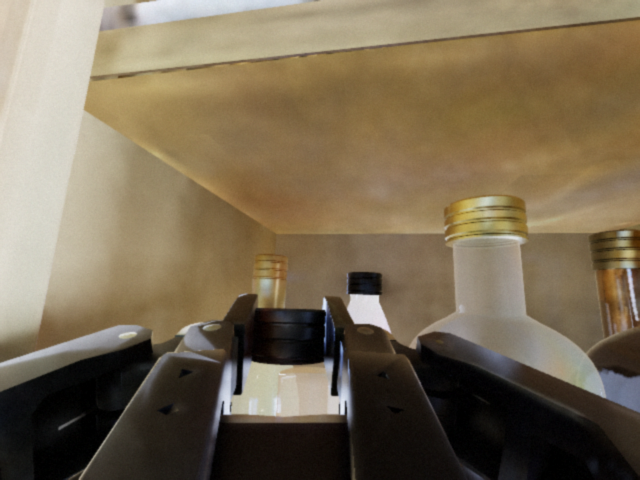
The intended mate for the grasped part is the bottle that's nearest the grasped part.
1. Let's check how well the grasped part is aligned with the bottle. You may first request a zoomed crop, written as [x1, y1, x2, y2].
[160, 250, 390, 480]
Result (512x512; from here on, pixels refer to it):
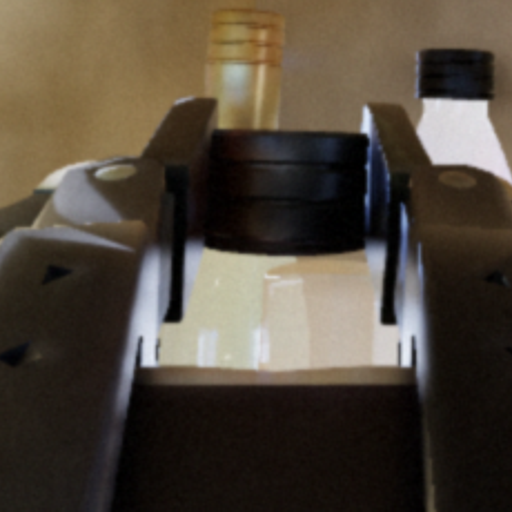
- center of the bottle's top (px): (336, 277)
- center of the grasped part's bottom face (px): (285, 242)
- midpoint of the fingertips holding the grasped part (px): (289, 153)
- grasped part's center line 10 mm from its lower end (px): (288, 182)
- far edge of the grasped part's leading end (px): (288, 231)
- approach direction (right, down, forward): [-0.04, 0.98, -0.18]
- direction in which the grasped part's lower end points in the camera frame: [-0.03, 0.97, -0.24]
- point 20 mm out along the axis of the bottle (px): (341, 158)
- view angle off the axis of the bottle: 76 degrees
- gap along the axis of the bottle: 0.54 cm
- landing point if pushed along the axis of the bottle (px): (283, 276)
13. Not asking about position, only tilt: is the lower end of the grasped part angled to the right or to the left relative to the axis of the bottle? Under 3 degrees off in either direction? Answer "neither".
neither
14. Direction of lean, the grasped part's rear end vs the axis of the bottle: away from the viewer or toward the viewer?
away
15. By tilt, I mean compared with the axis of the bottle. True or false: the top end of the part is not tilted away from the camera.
False
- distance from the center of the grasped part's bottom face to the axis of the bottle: 0.92 cm
